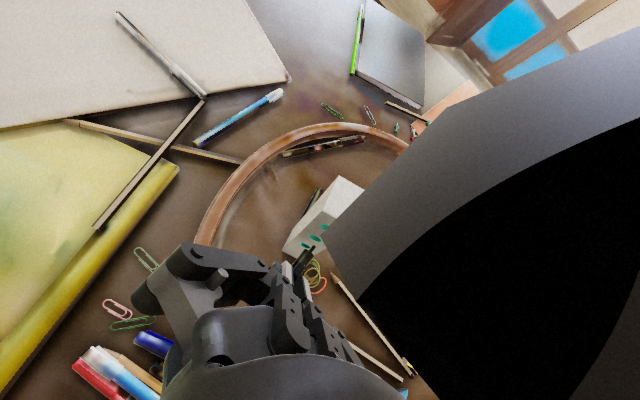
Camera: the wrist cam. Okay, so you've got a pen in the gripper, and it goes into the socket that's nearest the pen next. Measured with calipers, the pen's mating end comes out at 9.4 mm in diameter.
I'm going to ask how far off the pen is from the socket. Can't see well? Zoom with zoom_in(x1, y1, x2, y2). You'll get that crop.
zoom_in(250, 210, 350, 310)
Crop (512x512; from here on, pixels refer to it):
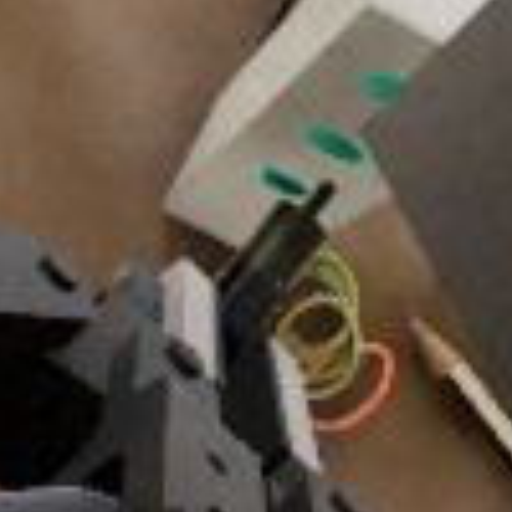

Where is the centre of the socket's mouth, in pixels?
(333, 145)

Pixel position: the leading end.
(332, 182)

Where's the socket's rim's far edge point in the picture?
(328, 154)

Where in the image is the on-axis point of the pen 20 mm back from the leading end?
(250, 286)

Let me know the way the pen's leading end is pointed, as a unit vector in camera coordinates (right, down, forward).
[0.59, -0.69, 0.42]

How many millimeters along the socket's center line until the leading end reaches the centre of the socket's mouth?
6.0 mm

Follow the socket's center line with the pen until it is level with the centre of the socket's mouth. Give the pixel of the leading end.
(348, 148)

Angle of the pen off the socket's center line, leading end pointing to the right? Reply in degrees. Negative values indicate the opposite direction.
13

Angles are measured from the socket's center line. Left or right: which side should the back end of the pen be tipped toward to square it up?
Right

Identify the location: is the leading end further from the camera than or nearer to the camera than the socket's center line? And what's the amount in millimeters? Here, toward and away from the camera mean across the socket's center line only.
Unclear from this view: probably between 10.0 mm nearer and 1.0 mm further. I'd look again from closer, or from another side.
